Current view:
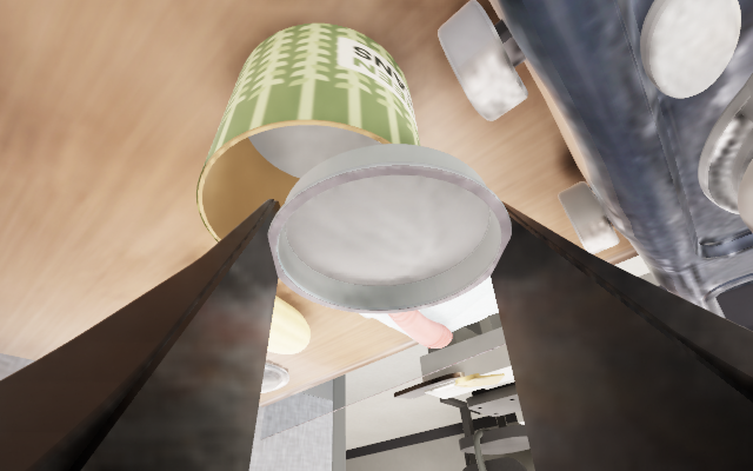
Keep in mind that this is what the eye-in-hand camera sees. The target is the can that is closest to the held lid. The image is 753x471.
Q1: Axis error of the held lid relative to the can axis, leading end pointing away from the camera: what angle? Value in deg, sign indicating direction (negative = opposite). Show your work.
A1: If it were straight, the held lid would be seen about 49° from end-on
It's seen about 50° from end-on
Its back end leans 50 - 49 = 1° away from the camera, so its leading end points towards the camera
Answer: -1

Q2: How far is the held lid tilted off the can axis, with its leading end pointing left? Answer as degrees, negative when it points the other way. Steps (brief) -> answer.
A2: Leading end at (387, 227)
10 mm back along its center line: (389, 256)
If it were straight, that would be at (390, 255)
The difference has a component of 0.4 px left
At about 3.71 px/mm, that's 0.4 / 3.71 = 0.1 mm
Its back end leans asin(0.1 / 10) = 1° that way, so its leading end points right
Answer: -1

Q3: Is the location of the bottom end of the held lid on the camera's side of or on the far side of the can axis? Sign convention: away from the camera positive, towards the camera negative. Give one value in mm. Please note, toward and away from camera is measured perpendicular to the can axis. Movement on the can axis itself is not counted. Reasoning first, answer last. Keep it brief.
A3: Leading end at (387, 227), can at (318, 219)
Gap along the axis ≈ 1.3 mm
Pushed straight in, it lands at (386, 224)
Its miss has a component of 6.3 px away from the camera
Scale that way ≈ 2.35 px/mm
Offset = 6.3 / 2.35 = 2.7 mm
Answer: 2.7

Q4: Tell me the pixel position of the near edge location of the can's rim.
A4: (306, 124)

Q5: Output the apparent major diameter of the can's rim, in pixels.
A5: 225

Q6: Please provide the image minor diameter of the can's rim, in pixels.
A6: 152

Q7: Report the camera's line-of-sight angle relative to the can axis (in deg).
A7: 48

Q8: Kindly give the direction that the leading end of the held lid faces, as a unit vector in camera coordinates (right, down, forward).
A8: [-0.05, -0.78, 0.63]

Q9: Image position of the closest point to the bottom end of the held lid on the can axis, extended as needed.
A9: (318, 222)
